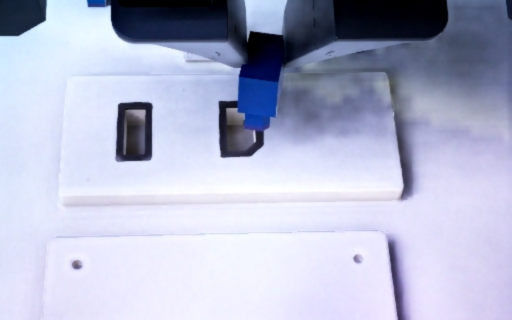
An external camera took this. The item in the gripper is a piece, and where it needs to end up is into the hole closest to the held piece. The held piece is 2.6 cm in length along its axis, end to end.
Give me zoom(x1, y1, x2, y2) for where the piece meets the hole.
zoom(160, 10, 360, 210)
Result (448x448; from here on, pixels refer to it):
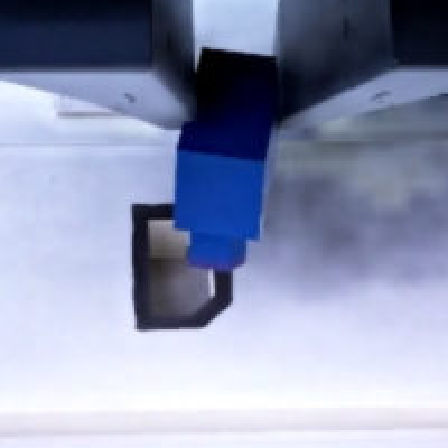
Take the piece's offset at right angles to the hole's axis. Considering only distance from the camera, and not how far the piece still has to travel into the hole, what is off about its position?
It is too close to the camera
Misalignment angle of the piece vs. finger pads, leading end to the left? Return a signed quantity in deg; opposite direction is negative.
0.2
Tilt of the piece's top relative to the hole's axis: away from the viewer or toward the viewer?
away
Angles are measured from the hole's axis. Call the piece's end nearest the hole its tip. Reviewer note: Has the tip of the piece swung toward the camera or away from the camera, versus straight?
The tip has swung 7.7° toward the camera.
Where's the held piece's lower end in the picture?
[224, 228]
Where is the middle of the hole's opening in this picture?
[181, 264]
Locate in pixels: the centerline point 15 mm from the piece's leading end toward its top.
[228, 157]
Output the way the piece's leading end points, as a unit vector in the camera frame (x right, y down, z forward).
[-0.04, 0.64, 0.77]
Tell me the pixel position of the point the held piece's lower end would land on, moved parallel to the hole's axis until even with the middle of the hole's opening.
[219, 294]
